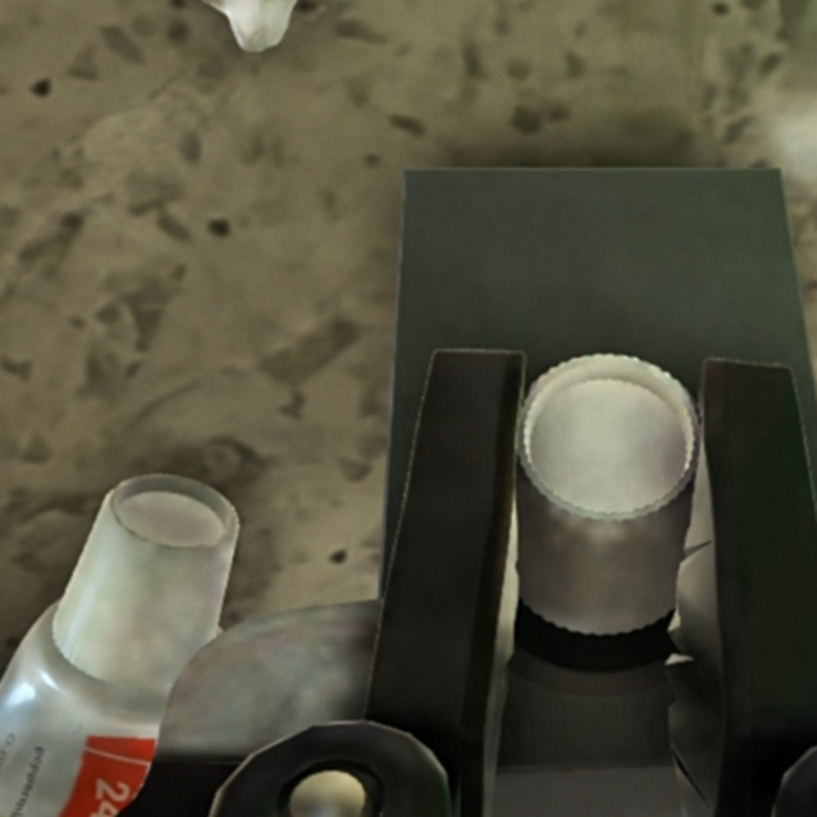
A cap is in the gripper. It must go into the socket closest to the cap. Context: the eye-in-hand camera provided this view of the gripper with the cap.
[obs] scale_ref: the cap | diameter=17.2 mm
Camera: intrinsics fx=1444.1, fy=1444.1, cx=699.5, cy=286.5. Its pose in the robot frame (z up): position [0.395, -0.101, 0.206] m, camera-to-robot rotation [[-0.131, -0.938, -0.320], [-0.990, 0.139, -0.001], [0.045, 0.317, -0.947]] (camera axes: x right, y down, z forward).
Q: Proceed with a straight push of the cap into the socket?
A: No. Tilt the cap's back end 3° further from the camera, pivoting on its leading end. Then slide it straight in.
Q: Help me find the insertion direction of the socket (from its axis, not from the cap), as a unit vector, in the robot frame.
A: [-0.83, 0.17, -0.53]
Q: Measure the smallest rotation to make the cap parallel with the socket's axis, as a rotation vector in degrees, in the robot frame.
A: [0, 3, 0]
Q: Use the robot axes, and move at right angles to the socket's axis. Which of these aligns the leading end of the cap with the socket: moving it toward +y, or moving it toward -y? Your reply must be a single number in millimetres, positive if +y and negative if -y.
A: 0.1
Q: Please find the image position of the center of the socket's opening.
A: [599, 562]
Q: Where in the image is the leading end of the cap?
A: [601, 541]
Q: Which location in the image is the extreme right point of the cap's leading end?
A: [704, 547]
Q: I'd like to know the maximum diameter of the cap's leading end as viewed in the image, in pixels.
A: 206
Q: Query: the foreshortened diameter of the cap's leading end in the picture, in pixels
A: 186
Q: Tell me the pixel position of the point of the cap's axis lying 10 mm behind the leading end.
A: [606, 484]
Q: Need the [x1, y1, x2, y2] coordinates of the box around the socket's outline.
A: [479, 461, 715, 672]
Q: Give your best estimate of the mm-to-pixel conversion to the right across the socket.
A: 11.7
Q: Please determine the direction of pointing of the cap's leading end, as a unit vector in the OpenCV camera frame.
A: [-0.09, 0.59, 0.80]
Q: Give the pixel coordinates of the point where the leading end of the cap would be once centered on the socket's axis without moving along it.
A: [600, 544]
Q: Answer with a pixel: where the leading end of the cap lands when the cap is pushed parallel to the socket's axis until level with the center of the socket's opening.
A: [600, 559]
